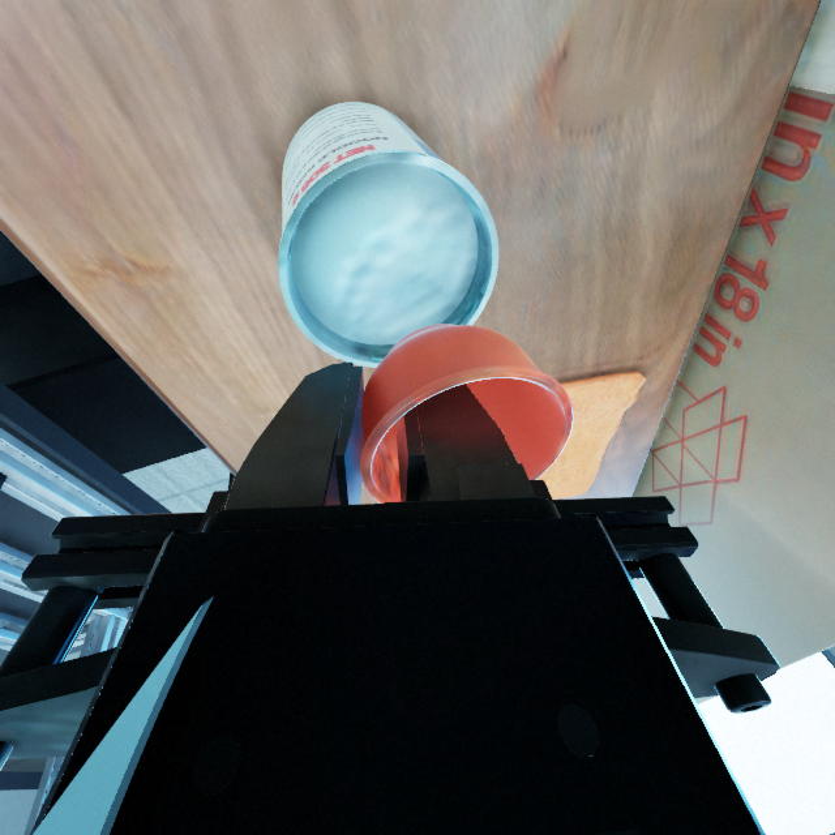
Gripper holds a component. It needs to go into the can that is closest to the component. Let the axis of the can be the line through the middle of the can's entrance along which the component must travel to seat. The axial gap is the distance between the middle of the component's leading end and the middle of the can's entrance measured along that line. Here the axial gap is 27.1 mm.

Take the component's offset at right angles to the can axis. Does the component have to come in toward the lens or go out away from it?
in
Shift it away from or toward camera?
Toward
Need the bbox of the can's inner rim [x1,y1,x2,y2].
[286, 162, 491, 363]
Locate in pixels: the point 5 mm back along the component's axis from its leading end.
(437, 379)
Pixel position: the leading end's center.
(432, 367)
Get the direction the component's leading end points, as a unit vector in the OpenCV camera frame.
[-0.23, -0.69, 0.69]
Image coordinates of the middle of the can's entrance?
(394, 280)
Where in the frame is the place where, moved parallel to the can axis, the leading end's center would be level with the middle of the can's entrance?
(411, 314)
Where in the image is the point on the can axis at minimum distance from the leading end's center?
(415, 332)
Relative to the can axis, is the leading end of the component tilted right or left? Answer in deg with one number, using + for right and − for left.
-0.5
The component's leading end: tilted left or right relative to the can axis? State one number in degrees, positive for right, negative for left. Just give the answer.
-0.5
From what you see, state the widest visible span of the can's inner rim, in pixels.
209
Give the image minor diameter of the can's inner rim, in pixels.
195
